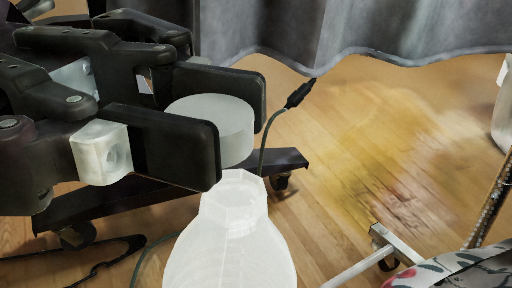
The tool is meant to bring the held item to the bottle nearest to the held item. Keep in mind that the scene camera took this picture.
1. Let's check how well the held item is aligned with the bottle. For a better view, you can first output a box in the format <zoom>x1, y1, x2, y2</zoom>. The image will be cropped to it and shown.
<zoom>110, 60, 320, 270</zoom>
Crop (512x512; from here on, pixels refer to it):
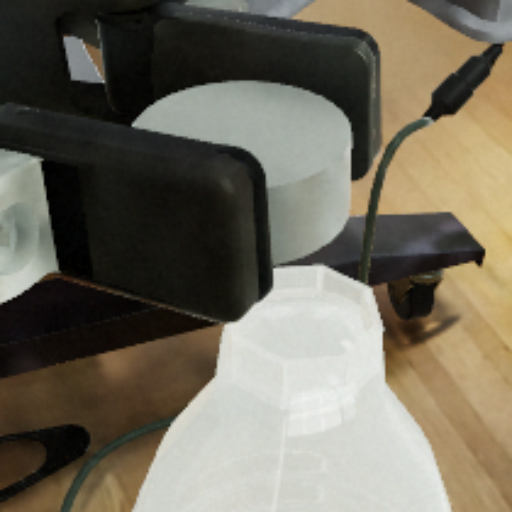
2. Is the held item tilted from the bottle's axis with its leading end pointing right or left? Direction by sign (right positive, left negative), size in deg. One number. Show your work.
Leading end at (244, 205)
10 mm back along its center line: (242, 143)
If it were straight, that would be at (244, 144)
The difference has a component of 2.7 px left
At about 7.44 px/mm, that's 2.7 / 7.44 = 0.4 mm
Its upper end leans asin(0.4 / 10) = 2° that way, so its leading end points right
=> 2
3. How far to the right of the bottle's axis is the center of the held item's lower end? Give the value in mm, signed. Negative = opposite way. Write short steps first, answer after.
Leading end at (244, 205), bottle at (303, 312)
Gap along the axis ≈ 20.4 mm
Pushed straight on, it lands at (243, 316)
Its miss has a component of 59.7 px left
Scale that way ≈ 6.6 px/mm
Offset = 59.7 / 6.6 = 9.0 mm
=> -9.0
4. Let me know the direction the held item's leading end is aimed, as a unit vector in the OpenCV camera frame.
[-0.03, 0.84, 0.55]
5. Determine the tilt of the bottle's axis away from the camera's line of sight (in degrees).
50 deg
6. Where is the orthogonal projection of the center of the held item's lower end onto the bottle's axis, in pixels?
(308, 202)
